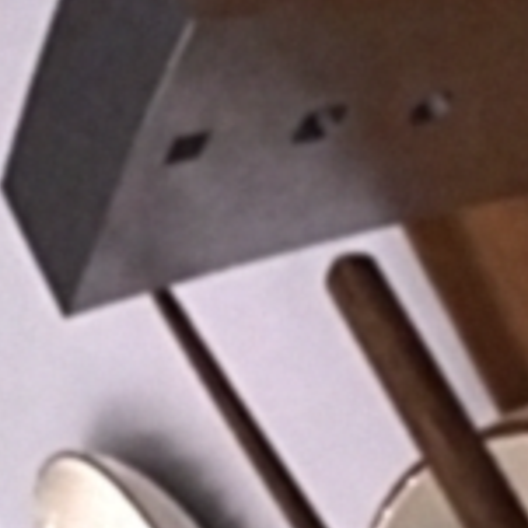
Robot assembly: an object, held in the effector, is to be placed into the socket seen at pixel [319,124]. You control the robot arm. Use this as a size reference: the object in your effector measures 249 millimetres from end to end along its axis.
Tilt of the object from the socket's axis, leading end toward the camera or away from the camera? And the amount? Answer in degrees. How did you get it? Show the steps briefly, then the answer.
If it were straight, the object would be seen about 70° from end-on
It's seen about 54° from end-on
Its tail end leans 70 - 54 = 16° toward the camera, so its leading end points away from the camera
Final answer: Away, 16°
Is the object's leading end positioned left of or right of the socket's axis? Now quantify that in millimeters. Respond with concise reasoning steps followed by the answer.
Leading end at (346, 267), socket at (319, 124)
Gap along the axis ≈ 21.7 mm
Pushed straight in, it lands at (265, 136)
Its miss has a component of 52.0 px left
Scale that way ≈ 7.69 px/mm
Offset = 52.0 / 7.69 = 6.8 mm
Final answer: Left, 6.8 mm
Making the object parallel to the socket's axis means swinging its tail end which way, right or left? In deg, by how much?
Right, 1°
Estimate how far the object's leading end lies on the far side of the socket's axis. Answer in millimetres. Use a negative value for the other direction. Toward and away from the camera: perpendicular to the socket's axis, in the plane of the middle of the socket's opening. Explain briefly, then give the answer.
Leading end at (346, 267), socket at (319, 124)
Gap along the axis ≈ 21.7 mm
Pushed straight in, it lands at (265, 136)
Its miss has a component of 19.4 px toward the camera
Scale that way ≈ 3.45 px/mm
Offset = 19.4 / 3.45 = 5.6 mm
Final answer: -5.6
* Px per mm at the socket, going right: 7.5
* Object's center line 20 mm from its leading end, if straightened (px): (431, 402)
